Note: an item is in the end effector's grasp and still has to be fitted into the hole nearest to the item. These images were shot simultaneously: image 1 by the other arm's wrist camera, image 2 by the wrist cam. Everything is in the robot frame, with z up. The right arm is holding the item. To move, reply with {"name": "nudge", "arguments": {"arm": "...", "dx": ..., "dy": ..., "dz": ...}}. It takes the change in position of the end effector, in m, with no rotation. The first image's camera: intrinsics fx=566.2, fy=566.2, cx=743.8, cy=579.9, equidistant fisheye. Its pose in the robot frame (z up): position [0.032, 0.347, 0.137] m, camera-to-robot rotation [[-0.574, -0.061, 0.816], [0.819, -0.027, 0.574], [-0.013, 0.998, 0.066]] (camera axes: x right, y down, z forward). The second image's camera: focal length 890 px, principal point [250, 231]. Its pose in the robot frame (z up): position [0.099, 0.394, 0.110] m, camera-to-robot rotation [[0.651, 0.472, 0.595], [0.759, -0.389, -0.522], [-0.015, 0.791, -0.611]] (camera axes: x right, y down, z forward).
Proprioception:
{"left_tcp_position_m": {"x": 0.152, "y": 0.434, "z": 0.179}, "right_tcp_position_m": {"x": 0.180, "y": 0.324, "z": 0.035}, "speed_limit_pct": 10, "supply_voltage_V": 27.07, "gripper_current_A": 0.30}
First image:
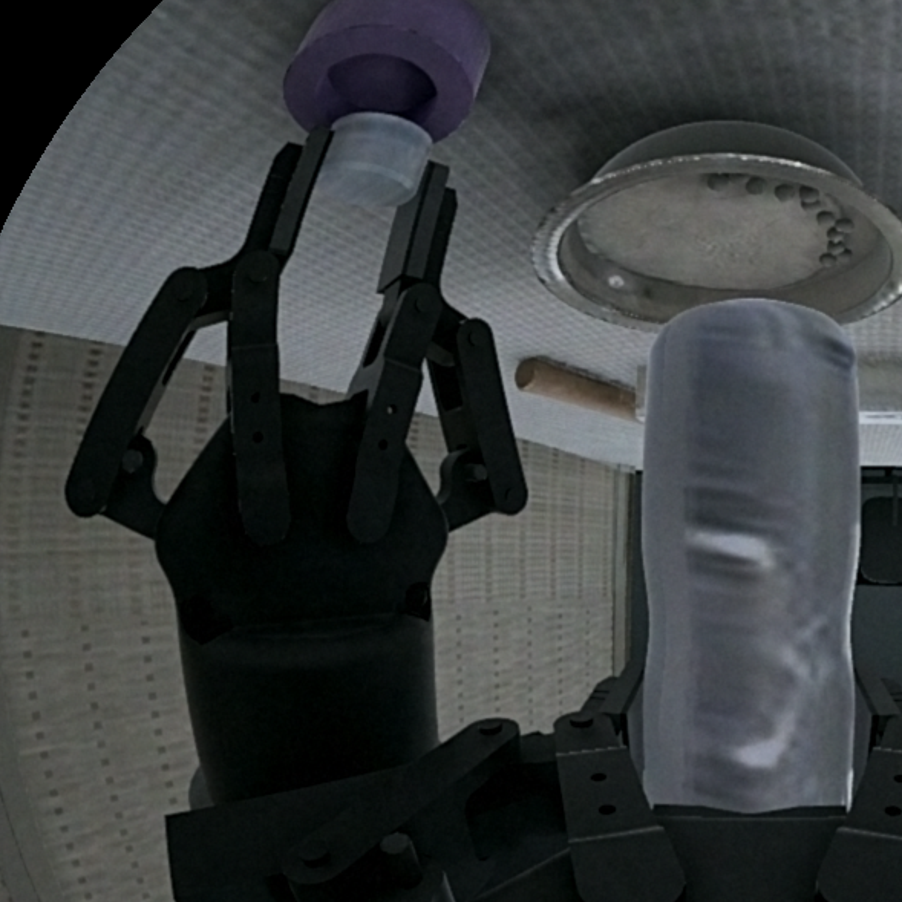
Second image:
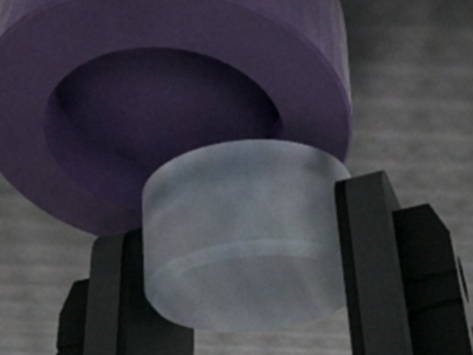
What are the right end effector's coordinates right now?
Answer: {"x": 0.180, "y": 0.324, "z": 0.035}
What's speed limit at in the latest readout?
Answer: 10%
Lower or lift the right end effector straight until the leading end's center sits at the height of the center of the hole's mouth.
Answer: {"name": "nudge", "arguments": {"arm": "right", "dx": 0.000, "dy": 0.000, "dz": -0.003}}
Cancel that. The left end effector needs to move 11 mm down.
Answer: {"name": "nudge", "arguments": {"arm": "left", "dx": 0.000, "dy": 0.000, "dz": -0.011}}
